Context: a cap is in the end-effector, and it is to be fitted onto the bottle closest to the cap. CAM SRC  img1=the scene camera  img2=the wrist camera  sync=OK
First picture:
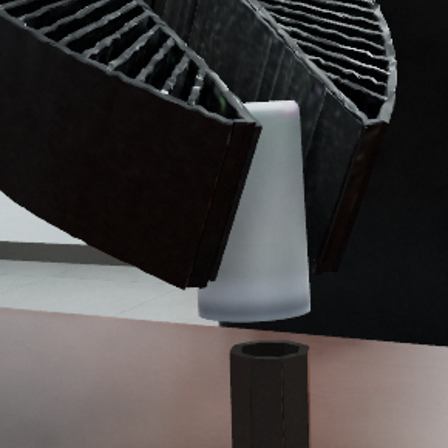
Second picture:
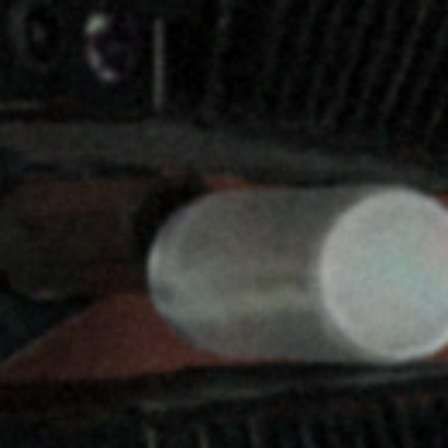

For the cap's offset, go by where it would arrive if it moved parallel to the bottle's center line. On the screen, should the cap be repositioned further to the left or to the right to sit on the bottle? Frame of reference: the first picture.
It should be repositioned further to the right.
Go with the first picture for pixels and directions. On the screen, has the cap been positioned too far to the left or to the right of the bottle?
It has been positioned too far to the left.
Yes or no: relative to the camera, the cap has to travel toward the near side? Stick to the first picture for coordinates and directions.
No
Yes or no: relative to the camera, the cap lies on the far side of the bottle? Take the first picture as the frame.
No
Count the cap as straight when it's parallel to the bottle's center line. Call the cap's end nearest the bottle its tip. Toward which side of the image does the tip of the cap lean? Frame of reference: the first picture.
Right
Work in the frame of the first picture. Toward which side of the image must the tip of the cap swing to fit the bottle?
Left
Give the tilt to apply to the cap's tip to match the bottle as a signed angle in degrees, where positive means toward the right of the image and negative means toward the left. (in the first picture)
-2°
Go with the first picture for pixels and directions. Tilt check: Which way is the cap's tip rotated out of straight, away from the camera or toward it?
The tip is rotated 2° toward the camera.
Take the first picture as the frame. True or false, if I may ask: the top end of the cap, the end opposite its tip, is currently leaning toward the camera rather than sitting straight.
False
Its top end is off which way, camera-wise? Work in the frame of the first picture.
Away from the camera.
